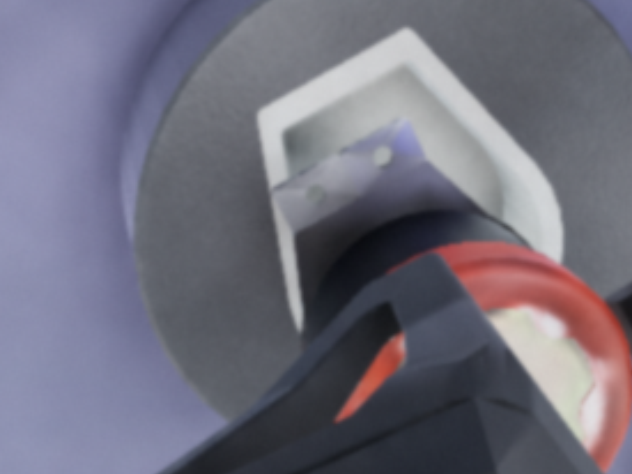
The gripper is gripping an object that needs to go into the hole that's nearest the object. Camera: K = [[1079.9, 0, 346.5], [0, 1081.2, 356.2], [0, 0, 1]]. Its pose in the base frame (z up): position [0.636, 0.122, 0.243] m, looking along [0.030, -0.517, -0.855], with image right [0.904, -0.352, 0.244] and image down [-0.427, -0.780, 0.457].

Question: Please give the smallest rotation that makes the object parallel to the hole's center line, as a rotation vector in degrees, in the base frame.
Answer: [6, 1, 0]

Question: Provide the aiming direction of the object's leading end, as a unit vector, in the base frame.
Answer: [0.02, -0.11, -0.99]

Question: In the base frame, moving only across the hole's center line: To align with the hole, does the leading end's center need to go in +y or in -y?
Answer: -y

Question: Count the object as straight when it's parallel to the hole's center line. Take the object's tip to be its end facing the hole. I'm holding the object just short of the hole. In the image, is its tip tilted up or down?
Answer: Down

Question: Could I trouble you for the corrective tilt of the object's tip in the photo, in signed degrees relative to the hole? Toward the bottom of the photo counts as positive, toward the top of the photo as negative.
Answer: -5.4°

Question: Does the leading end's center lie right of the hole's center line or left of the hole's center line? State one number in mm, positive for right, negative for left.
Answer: -9.2

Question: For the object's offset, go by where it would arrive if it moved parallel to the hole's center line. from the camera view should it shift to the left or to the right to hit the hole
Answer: to the right

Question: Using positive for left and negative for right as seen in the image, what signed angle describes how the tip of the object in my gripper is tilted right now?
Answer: -3.5°

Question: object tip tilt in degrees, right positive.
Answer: 3.5
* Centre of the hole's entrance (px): (412, 233)
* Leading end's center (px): (412, 299)
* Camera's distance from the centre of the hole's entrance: 23.8 cm
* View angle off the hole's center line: 27.7 deg
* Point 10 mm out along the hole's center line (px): (426, 250)
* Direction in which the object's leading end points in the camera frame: [-0.18, -0.38, 0.91]
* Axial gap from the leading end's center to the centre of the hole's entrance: 30.0 mm
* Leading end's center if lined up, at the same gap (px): (458, 289)
